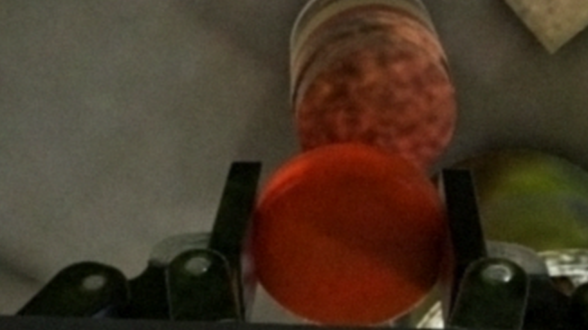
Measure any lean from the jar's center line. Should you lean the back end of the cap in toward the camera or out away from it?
away
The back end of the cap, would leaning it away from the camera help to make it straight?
Yes
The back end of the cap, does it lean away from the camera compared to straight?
No
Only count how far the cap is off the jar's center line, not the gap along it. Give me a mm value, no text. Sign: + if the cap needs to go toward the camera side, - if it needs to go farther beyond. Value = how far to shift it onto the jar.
8.1
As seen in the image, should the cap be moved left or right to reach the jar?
Right
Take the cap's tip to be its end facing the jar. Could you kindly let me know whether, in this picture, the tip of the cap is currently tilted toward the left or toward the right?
The tip is tilted toward the right.
